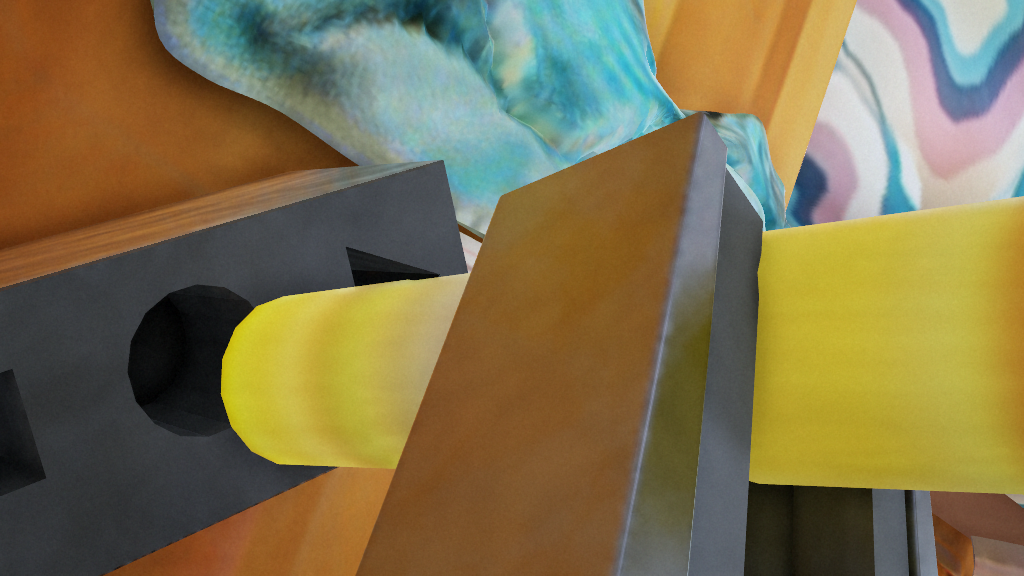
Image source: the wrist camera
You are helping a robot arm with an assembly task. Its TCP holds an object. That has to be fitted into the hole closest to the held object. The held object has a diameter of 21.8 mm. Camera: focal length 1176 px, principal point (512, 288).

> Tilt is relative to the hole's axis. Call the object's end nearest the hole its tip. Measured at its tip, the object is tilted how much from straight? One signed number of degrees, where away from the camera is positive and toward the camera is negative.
-4°

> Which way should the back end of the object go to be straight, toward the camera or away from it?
Toward the camera, by 4°.

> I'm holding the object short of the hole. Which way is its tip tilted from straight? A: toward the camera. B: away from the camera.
A

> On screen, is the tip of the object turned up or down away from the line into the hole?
down
